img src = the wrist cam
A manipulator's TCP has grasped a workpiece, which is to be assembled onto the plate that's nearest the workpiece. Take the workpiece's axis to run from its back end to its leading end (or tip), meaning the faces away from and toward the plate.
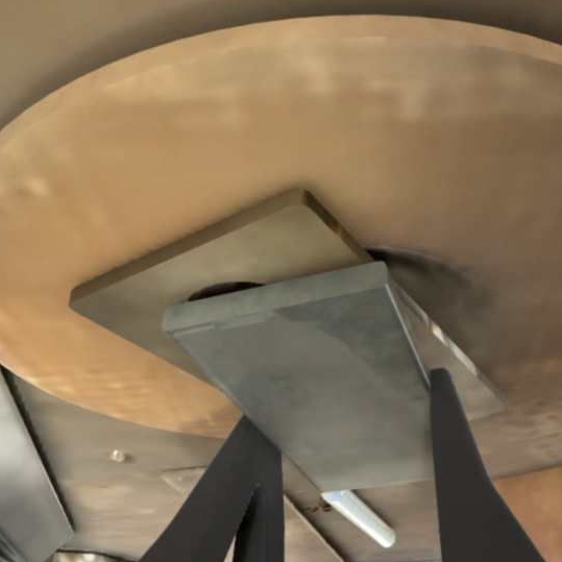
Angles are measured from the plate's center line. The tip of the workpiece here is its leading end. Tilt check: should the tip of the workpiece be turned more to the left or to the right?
left
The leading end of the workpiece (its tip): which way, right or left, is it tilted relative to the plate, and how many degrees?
Right, 2°
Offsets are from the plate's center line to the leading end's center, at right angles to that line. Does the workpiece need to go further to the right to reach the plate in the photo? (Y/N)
N
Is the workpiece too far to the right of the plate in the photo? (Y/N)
Y
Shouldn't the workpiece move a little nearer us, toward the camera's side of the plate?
No
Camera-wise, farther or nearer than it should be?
Nearer
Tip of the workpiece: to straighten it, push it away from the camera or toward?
Toward
